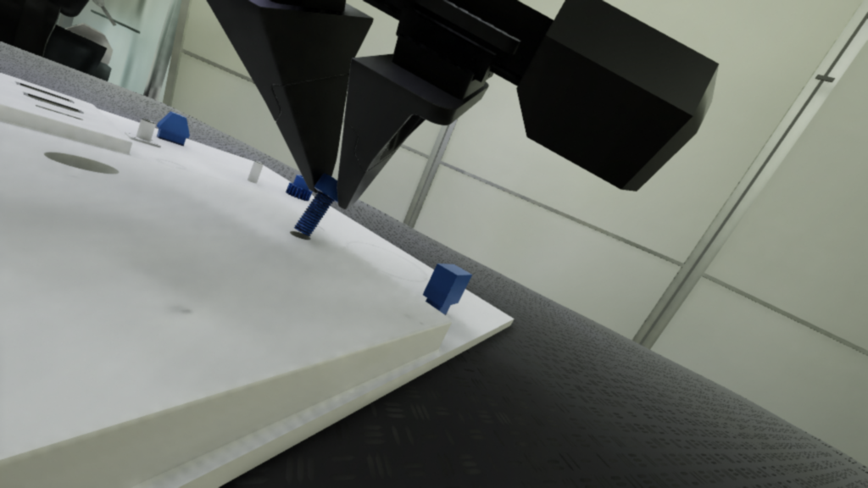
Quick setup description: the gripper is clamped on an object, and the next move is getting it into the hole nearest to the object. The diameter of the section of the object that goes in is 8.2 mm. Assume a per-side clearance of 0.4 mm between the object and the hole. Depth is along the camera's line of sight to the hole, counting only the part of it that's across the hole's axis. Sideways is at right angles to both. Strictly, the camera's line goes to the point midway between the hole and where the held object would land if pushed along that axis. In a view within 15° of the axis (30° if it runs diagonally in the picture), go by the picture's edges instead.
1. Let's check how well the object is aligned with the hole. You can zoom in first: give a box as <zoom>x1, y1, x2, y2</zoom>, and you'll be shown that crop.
<zoom>250, 160, 350, 260</zoom>
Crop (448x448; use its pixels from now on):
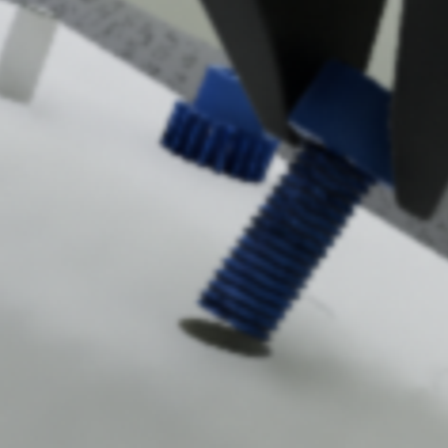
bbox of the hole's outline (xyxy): [179, 317, 271, 356]
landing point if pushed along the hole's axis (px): x=226, y=336
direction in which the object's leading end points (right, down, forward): [-0.52, 0.85, -0.11]
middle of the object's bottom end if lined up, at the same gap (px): x=232, y=322
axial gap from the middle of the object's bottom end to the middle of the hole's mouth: 0.17 cm
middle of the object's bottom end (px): x=232, y=321
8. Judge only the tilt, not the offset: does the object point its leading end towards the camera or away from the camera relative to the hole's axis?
towards
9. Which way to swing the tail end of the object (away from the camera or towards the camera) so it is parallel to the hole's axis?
towards
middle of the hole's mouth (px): x=226, y=336
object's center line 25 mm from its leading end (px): x=370, y=117
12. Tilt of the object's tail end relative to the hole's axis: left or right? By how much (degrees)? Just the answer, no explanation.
right, 11.7°
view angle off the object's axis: 85.1°
